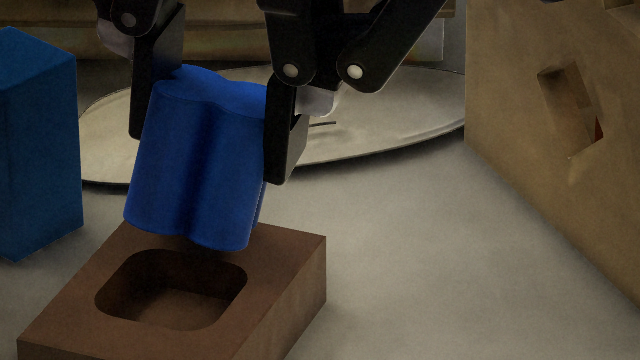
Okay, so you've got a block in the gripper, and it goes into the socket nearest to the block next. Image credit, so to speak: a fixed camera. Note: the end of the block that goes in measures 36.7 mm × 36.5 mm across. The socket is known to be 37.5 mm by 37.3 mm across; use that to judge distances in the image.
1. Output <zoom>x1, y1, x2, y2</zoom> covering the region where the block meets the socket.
<zoom>30, 10, 380, 360</zoom>
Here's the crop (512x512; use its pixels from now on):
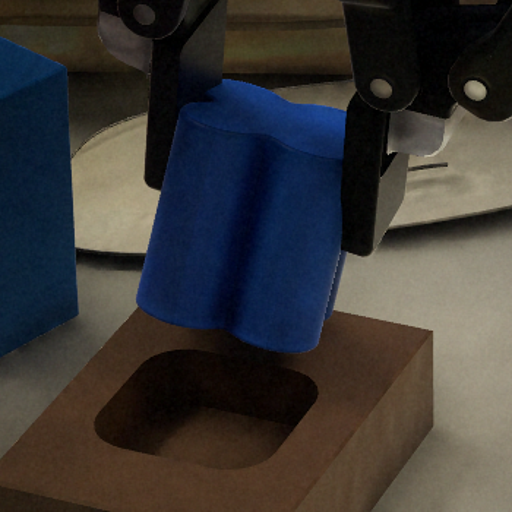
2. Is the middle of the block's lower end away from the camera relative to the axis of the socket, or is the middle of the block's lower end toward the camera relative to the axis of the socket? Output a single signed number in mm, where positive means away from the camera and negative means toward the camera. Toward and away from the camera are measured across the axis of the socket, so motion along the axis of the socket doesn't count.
17.8
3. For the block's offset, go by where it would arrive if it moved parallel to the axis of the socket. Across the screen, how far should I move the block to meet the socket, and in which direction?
6.1 mm to the left
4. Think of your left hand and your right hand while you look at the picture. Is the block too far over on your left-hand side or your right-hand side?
It's too far over on the right-hand side.
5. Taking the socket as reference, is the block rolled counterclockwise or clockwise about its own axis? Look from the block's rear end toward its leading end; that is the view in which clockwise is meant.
Counterclockwise
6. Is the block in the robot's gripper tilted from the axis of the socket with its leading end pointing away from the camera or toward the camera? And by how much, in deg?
Toward, 11 degrees
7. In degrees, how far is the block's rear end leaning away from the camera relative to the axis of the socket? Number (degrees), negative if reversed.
11
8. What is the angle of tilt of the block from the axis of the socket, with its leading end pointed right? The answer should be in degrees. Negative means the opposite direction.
-14
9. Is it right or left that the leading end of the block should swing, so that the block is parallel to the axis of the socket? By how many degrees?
Right, 14 degrees
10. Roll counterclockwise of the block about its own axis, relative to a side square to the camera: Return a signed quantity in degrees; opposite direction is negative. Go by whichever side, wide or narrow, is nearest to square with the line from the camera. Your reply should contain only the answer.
-6
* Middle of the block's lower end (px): (234,308)
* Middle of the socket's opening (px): (207,407)
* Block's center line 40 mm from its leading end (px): (278,117)
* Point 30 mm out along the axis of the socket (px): (201,273)
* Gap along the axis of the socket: 11.2 mm
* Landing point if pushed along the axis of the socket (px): (236,357)
